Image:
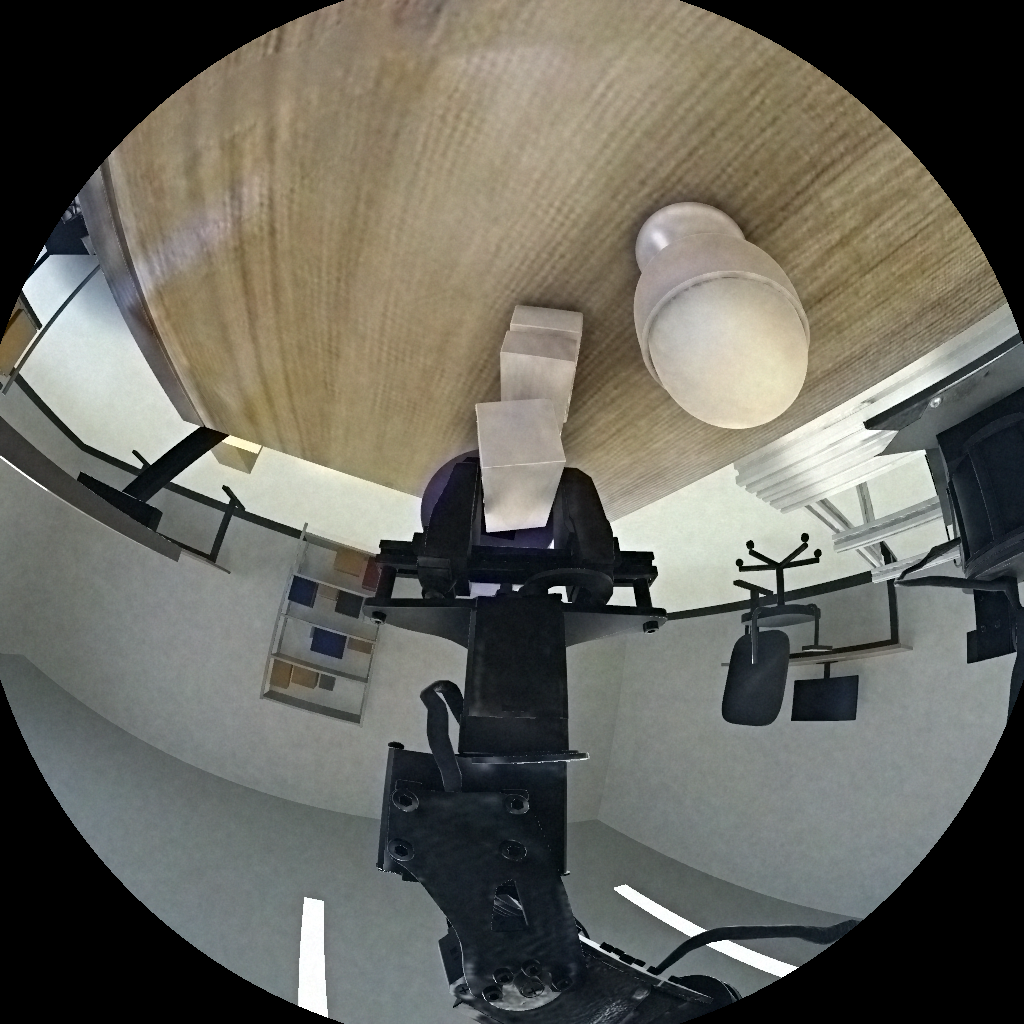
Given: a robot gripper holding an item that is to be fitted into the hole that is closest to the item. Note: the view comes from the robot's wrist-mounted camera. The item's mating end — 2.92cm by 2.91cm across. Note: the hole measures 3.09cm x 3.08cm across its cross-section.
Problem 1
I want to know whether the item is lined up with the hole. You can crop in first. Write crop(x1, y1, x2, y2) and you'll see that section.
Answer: crop(430, 420, 610, 600)
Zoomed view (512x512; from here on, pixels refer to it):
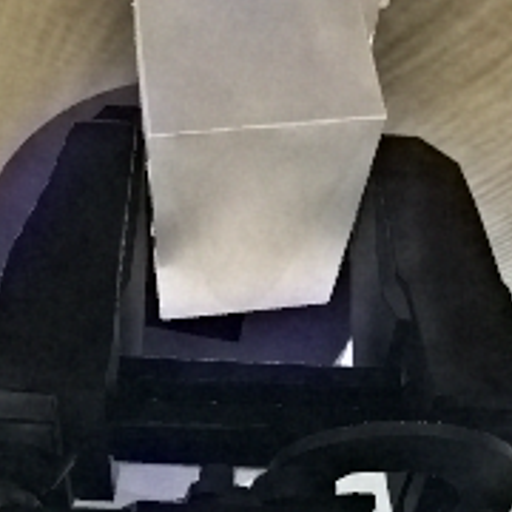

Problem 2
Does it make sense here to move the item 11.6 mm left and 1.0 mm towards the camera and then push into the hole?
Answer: No. Twist the item 17.7° clockwise, as seen from its back end. Then make that move, and slide it straight in.

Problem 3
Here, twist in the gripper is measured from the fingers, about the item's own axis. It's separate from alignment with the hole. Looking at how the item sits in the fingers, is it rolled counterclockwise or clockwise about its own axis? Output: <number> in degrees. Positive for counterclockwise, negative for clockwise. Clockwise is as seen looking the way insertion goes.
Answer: 9.1
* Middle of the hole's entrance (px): (169, 247)
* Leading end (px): (235, 236)
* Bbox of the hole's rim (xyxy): [66, 158, 269, 343]
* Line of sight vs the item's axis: 24.9°
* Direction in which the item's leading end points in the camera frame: [-0.03, 0.40, 0.92]
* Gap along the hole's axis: 2.9 mm
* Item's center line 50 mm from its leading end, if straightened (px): (246, 82)
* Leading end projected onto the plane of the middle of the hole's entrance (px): (234, 242)
